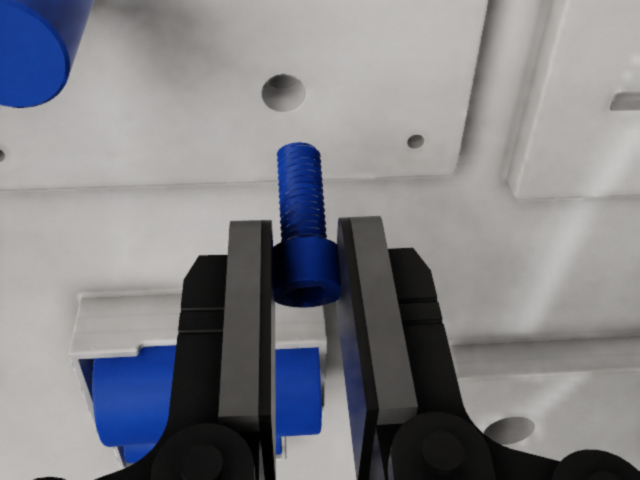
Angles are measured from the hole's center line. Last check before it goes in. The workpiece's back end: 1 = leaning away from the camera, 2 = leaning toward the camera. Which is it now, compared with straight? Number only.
1

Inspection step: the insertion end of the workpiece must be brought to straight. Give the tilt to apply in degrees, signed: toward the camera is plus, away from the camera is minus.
-20°

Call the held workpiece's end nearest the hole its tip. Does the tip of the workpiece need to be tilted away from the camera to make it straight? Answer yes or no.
yes

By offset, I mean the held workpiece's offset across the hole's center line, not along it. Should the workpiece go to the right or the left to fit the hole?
It should go to the left.
